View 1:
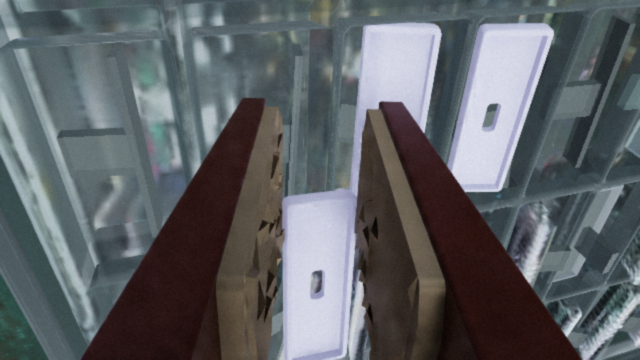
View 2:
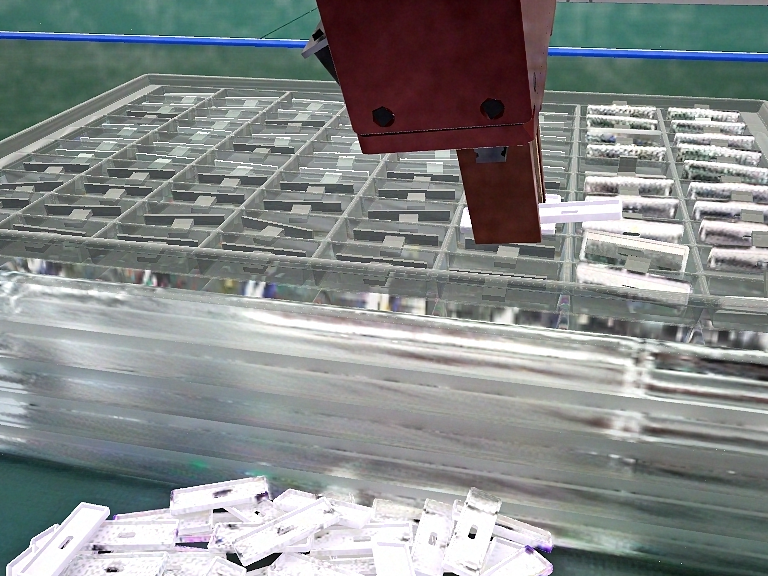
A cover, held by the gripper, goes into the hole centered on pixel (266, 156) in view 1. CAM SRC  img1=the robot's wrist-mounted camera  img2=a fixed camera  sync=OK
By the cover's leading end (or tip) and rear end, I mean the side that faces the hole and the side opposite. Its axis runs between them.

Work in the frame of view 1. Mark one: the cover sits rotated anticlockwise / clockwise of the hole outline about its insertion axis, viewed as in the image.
clockwise
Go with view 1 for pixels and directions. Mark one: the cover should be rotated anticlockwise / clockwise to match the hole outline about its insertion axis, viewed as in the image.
anticlockwise
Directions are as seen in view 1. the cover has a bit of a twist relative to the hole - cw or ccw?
cw
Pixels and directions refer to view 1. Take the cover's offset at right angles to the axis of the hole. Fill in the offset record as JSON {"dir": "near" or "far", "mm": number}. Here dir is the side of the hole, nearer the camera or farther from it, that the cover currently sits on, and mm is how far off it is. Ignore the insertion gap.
{"dir": "far", "mm": 22}
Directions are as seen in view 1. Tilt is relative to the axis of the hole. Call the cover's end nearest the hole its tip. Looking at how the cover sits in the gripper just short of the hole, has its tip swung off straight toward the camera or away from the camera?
Its tip has swung 9° away from the camera.
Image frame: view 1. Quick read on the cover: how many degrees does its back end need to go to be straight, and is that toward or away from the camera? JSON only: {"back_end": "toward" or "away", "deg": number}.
{"back_end": "away", "deg": 9}
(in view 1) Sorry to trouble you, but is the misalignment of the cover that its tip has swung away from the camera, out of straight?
Yes
